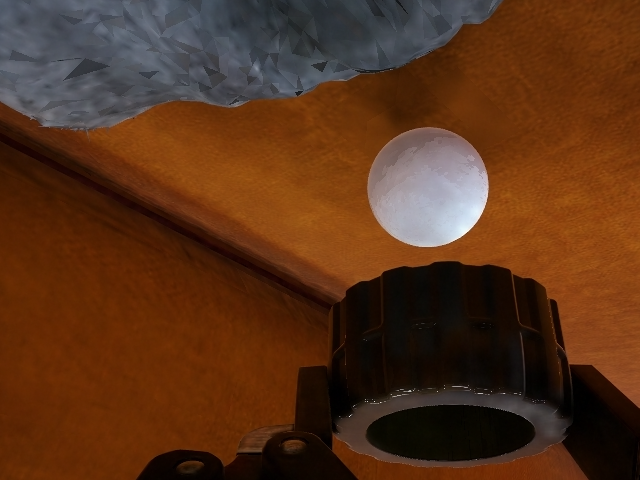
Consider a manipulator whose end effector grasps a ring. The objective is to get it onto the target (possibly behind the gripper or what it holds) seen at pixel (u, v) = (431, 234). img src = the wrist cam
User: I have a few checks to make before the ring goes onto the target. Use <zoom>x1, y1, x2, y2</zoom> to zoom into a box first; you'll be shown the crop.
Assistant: <zoom>260, 140, 600, 480</zoom>
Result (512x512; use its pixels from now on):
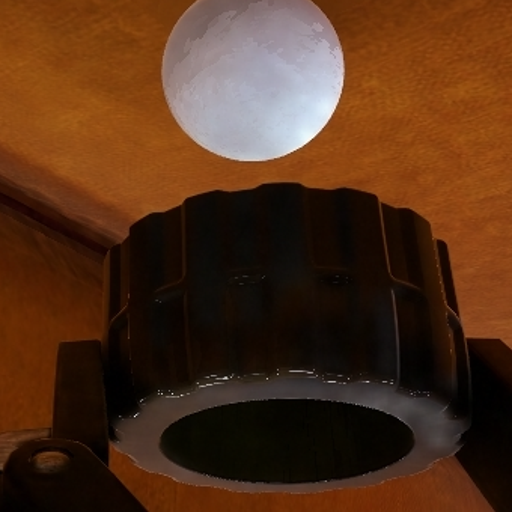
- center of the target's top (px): (257, 142)
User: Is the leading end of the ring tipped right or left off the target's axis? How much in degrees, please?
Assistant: 0°
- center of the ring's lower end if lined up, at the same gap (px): (268, 266)
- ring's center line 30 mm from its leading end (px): (283, 435)
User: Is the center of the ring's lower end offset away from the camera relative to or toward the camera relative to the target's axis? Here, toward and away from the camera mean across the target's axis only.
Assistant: away
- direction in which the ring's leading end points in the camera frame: [0.05, -0.81, 0.59]
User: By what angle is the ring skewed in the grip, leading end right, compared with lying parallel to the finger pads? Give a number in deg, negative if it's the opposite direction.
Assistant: 3
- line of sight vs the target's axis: 54°
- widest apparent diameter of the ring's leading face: 345 px
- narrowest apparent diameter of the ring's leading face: 166 px
